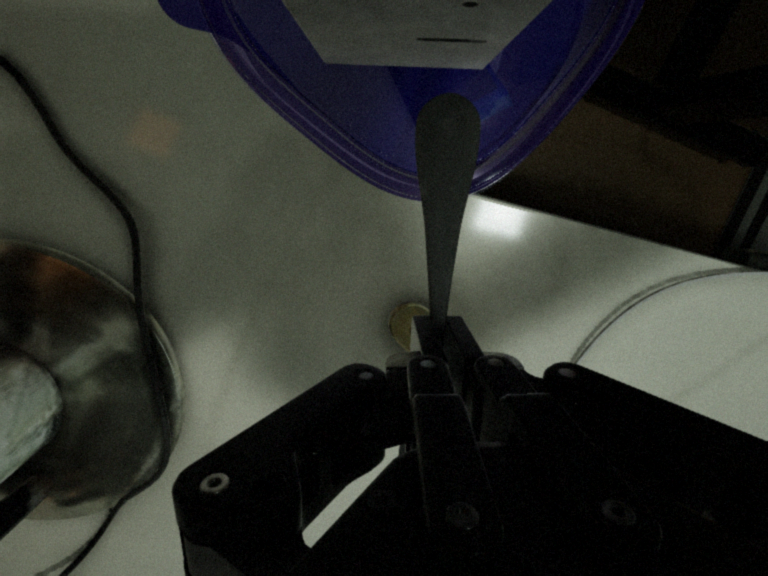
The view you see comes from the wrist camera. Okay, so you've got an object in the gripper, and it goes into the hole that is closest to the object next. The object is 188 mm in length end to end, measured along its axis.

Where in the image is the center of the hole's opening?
(451, 40)
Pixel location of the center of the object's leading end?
(450, 92)
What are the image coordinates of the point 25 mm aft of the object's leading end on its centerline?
(445, 170)
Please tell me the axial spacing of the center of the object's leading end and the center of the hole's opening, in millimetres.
17 mm
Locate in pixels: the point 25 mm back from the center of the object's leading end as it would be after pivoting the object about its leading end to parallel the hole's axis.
(444, 170)
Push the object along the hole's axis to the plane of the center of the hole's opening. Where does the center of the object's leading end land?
(454, 35)
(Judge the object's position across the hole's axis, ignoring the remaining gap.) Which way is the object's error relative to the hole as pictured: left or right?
Right
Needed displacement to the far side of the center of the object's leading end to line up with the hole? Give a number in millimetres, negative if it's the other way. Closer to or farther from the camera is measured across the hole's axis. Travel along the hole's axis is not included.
5
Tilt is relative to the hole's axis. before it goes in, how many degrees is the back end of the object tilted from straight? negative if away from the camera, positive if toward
+2°
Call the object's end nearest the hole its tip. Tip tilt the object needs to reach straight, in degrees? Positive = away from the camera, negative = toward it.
-2°
